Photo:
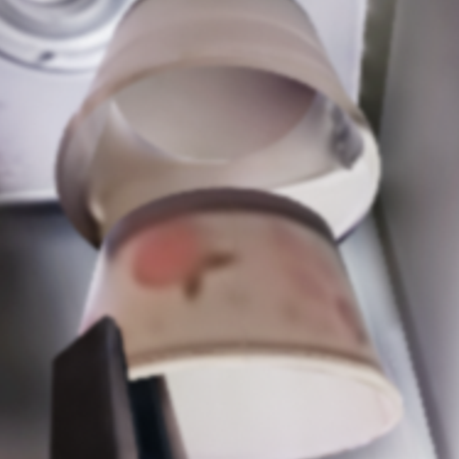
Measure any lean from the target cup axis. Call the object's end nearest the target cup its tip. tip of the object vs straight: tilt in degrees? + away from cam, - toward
-4.8°
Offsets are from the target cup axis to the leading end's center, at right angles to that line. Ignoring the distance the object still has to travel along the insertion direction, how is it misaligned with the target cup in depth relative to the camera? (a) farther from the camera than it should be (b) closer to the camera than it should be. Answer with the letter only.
a
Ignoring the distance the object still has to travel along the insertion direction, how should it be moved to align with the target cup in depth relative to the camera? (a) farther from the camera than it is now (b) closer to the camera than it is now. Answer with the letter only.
b
